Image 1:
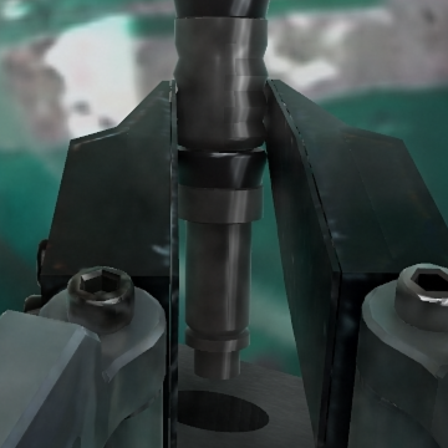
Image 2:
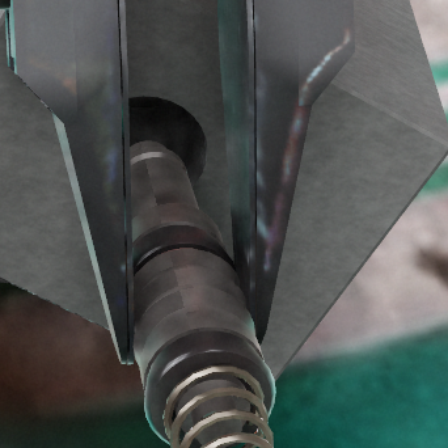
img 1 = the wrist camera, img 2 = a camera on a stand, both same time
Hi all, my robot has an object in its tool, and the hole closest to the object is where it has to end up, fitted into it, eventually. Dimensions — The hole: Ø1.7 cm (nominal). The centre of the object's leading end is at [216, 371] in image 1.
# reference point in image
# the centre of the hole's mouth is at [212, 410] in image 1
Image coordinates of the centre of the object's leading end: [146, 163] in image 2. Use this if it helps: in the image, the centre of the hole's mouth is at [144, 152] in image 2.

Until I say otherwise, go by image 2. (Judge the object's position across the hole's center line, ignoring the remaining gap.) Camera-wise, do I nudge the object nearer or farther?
farther

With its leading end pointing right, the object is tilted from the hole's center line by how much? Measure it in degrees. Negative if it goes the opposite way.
-7

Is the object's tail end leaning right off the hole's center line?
Yes

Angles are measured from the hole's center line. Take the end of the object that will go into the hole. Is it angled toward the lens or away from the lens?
Away from the lens

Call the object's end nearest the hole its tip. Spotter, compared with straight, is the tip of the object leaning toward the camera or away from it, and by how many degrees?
Away from the camera, 2°
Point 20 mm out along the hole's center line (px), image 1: [228, 276]
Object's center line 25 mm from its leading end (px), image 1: [218, 202]
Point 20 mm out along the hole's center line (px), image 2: [146, 228]
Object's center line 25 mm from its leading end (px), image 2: [172, 257]
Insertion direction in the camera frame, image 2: [-0.07, -0.50, 0.86]
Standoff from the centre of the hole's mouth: 6.2 mm
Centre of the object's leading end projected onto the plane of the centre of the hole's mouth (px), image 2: [146, 140]
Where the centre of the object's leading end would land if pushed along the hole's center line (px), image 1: [211, 413]
